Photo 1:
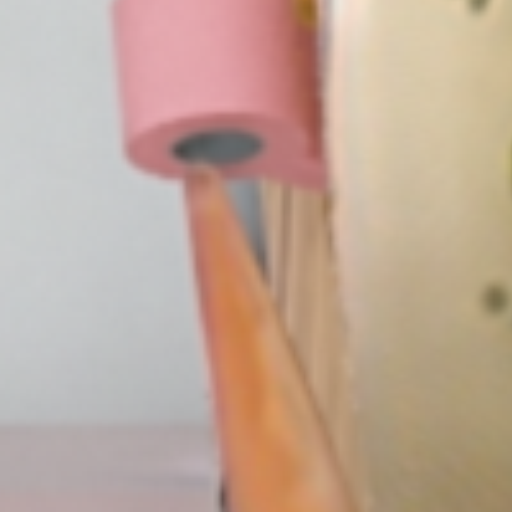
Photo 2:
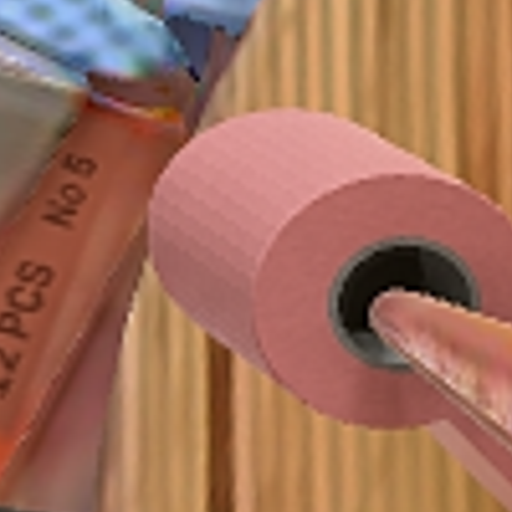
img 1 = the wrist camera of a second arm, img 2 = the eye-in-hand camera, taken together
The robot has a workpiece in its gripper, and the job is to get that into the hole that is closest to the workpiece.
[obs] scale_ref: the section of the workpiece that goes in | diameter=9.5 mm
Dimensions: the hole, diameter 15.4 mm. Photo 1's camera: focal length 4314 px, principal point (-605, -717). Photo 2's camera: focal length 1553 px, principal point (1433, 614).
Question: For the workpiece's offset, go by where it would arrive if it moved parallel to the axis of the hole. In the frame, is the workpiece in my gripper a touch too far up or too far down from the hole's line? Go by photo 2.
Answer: up

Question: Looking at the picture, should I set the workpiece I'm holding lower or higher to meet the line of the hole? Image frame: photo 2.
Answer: lower

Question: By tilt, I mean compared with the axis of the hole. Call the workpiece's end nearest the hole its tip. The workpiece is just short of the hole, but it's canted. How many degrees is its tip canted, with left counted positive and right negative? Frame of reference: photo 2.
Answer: +6°

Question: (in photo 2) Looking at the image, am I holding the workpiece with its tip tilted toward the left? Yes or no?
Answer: Yes

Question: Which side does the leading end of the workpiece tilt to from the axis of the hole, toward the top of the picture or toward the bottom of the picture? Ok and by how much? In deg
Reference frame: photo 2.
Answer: Up, 7 degrees

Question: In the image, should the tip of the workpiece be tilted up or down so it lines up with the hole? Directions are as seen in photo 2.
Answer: down
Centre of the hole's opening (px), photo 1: (217, 147)
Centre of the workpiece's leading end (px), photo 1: (197, 164)
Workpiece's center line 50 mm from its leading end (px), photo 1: (269, 432)
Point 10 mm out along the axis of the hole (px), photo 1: (222, 200)
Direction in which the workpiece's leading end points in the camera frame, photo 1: [-0.15, -0.83, 0.53]
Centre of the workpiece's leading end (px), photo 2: (385, 308)
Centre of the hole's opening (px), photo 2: (406, 305)
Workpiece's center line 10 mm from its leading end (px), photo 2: (439, 339)
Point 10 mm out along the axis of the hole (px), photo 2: (447, 331)
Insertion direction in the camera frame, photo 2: [-0.80, -0.41, 0.44]
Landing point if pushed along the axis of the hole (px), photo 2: (373, 300)
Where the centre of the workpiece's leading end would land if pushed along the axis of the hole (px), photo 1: (195, 148)
